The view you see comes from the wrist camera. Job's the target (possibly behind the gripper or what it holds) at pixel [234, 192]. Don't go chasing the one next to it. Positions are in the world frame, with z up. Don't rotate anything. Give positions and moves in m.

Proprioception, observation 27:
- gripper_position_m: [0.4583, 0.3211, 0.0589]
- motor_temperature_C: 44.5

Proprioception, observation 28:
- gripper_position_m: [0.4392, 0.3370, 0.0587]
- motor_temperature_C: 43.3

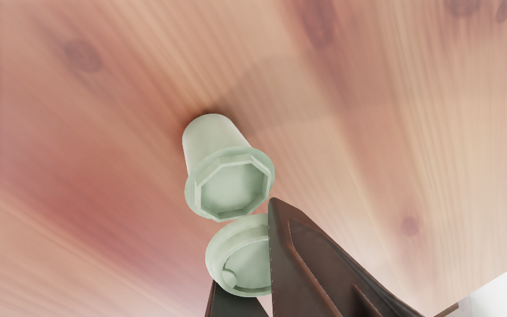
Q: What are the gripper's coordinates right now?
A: [0.4392, 0.3370, 0.0587]
